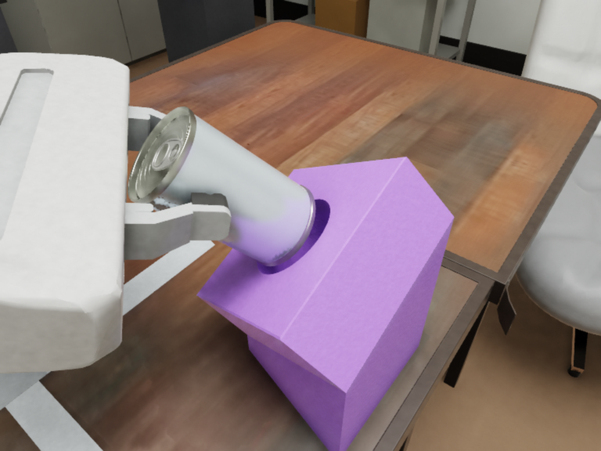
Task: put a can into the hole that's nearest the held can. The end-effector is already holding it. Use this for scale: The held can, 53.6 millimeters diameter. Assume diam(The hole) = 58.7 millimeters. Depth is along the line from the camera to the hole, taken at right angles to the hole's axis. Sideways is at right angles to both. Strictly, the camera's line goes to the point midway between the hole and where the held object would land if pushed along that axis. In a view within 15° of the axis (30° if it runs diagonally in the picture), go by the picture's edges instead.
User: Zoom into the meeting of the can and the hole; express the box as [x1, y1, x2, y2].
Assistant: [140, 80, 390, 330]
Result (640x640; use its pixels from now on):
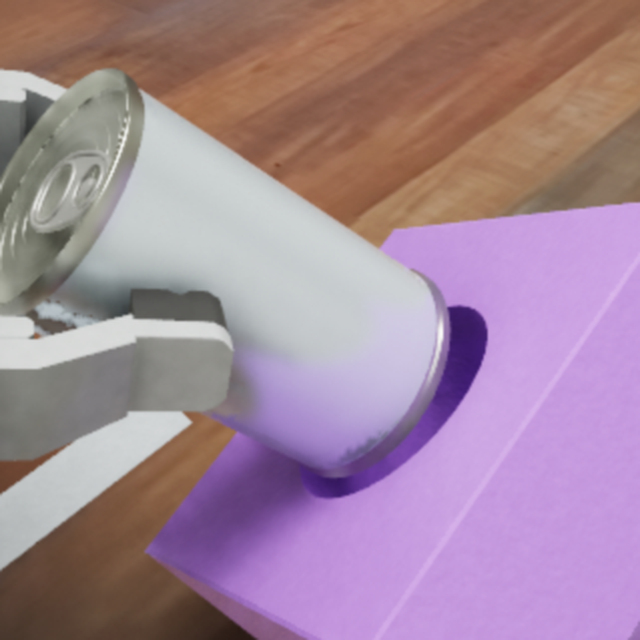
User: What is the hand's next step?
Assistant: Tilt the can's tail end 11° toward the top of the picture and 13° further from the camera, pivoting on its leading end. Move the can 3 mm nearer to the camera. Then push it straight in.
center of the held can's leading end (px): [367, 372]
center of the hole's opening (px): [390, 398]
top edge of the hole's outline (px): [475, 309]
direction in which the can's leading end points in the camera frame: [0.68, 0.40, 0.61]
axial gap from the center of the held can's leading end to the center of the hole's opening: 8 mm
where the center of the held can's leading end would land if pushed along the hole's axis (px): [388, 393]
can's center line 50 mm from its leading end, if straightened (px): [216, 227]
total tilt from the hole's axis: 17°
